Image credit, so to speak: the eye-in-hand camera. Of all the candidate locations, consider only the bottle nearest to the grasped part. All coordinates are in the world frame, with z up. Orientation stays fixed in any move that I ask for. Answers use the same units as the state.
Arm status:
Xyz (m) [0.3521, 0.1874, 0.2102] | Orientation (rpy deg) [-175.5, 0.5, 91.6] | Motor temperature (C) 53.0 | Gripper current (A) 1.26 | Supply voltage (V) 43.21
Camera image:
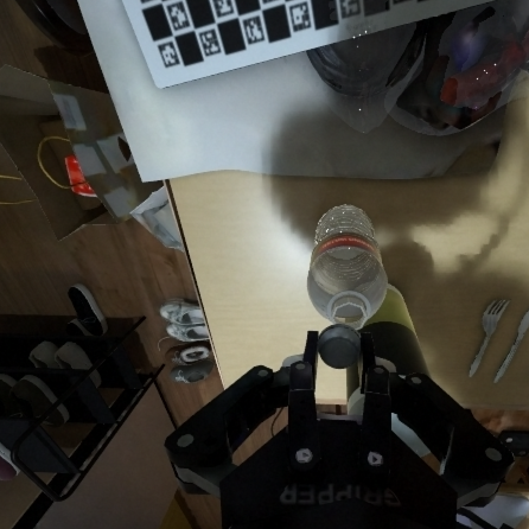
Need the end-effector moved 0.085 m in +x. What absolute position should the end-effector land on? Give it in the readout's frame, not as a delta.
[0.4371, 0.1874, 0.2102]
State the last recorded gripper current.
1.26 A
